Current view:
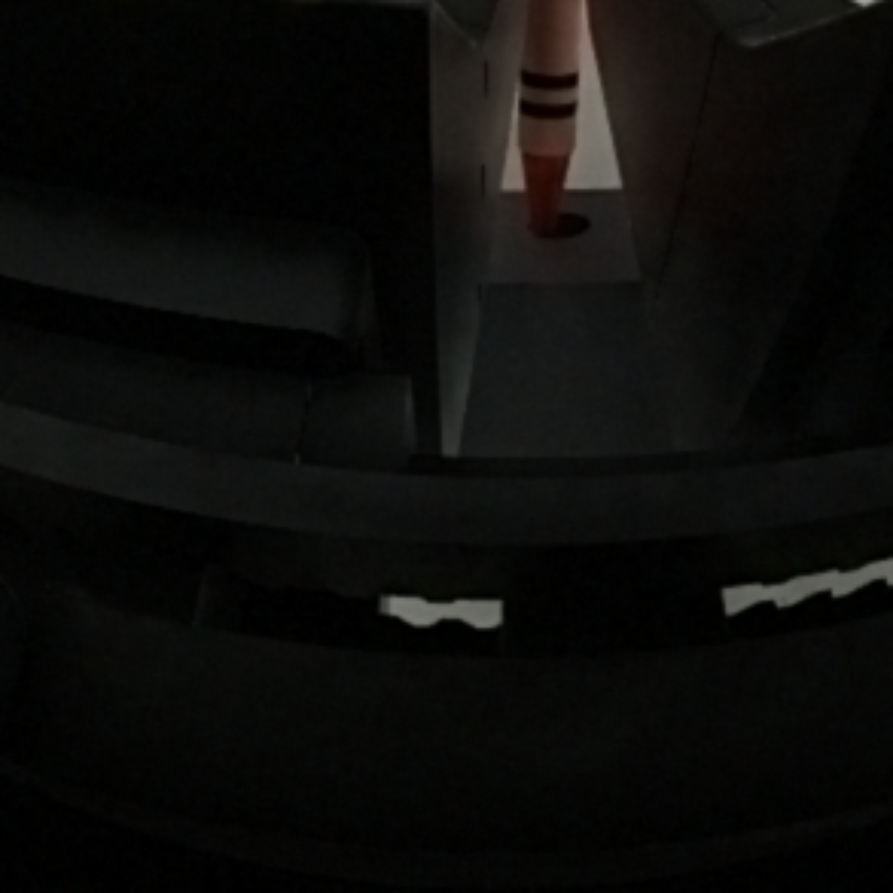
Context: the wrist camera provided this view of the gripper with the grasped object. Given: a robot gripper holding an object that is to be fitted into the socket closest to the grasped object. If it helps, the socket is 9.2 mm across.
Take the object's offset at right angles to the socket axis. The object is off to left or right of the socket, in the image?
Left
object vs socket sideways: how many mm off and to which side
2 mm, left
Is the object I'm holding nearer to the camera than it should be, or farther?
It's nearer than it should be.
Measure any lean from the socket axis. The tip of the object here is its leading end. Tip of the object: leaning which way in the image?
Left
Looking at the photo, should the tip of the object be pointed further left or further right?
It should be pointed further right.
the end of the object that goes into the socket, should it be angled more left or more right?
right
